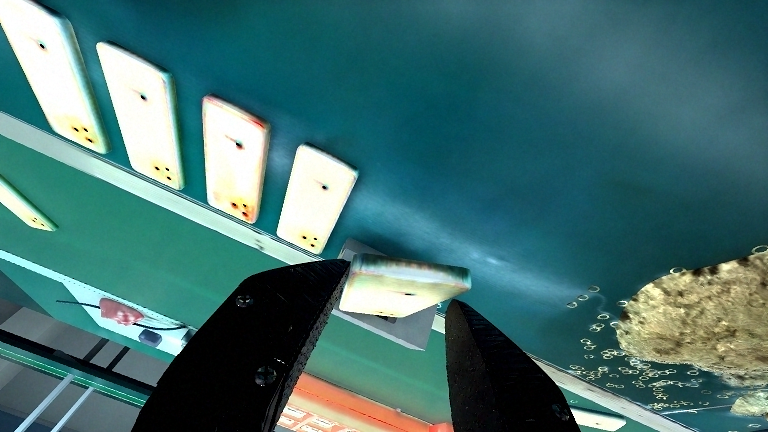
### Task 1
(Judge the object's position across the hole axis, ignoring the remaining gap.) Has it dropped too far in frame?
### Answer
Yes

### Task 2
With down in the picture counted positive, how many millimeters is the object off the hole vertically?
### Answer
2.9 mm

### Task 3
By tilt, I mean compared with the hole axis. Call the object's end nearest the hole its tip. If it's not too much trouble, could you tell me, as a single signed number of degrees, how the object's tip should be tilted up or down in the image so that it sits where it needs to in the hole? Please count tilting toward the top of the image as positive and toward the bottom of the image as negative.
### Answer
+5°

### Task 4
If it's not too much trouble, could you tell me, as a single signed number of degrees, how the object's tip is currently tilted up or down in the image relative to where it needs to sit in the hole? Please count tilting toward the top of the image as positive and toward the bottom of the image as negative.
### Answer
-5°

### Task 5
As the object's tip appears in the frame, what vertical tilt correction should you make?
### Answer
Tip tilted up

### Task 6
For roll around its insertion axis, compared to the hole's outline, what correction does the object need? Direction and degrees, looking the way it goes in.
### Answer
Clockwise 16°

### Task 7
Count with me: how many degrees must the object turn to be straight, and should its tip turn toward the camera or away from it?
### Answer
7 degrees, toward the camera.

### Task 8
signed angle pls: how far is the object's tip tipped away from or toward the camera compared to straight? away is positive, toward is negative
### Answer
+7°

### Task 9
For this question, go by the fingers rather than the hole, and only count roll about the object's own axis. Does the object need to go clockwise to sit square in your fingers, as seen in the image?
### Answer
Yes
